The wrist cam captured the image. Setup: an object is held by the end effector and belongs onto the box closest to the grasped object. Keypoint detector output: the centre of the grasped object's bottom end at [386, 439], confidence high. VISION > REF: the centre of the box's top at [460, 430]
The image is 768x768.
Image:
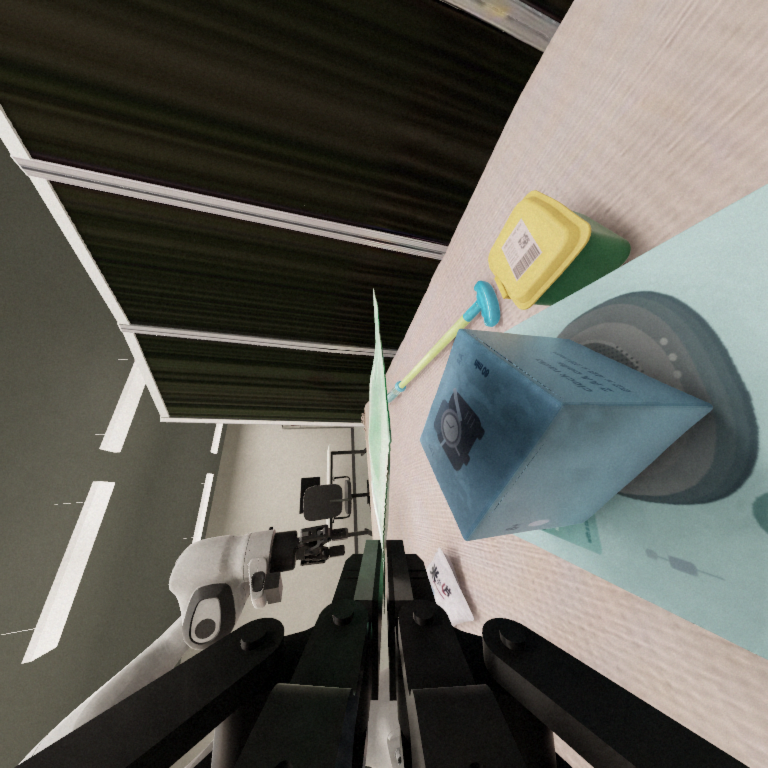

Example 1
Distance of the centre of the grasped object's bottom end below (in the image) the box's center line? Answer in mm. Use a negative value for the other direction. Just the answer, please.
3.4

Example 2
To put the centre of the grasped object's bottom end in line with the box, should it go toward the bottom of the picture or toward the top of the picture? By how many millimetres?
3.4 mm up

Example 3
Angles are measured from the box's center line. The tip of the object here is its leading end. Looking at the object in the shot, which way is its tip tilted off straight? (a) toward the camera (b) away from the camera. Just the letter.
a

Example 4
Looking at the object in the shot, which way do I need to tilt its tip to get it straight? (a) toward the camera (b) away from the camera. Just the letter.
b

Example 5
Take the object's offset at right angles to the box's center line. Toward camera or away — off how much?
7.7 mm toward the camera.

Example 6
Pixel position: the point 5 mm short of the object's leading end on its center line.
[374, 440]

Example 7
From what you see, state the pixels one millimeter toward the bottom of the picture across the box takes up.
2.0

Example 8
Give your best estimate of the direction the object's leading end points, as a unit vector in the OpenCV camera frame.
[1.00, -0.02, 0.04]

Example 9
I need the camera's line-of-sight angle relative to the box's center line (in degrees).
57

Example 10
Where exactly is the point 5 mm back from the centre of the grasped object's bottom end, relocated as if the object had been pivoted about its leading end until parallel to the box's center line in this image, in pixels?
[375, 440]

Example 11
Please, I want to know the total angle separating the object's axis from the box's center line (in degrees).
14
